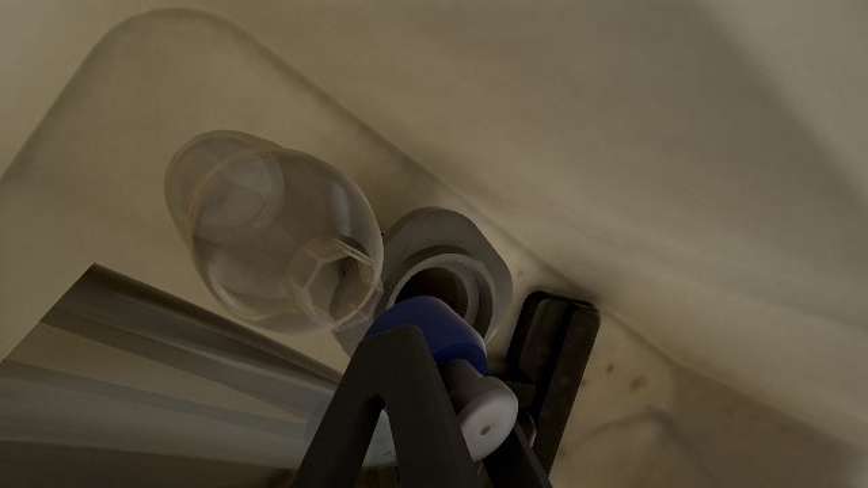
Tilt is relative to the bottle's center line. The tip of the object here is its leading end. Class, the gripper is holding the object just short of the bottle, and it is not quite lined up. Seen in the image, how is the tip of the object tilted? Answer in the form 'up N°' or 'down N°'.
up 14°
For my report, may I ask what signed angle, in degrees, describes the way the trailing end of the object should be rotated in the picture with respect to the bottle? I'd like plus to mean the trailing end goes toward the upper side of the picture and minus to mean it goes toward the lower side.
+14°
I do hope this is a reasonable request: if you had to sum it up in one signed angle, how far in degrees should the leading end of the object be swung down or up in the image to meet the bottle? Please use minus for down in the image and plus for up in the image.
-14°
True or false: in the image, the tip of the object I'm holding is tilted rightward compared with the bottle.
False
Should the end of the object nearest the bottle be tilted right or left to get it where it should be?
right
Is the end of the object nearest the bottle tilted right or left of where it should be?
left
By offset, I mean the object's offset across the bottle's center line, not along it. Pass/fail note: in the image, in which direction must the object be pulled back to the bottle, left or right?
Left
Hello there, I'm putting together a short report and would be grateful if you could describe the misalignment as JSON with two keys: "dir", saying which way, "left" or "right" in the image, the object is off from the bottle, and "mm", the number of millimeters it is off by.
{"dir": "right", "mm": 8.8}
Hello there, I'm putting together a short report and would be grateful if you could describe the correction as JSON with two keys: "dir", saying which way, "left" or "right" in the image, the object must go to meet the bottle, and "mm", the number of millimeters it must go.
{"dir": "left", "mm": 8.8}
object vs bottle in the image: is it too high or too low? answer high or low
low
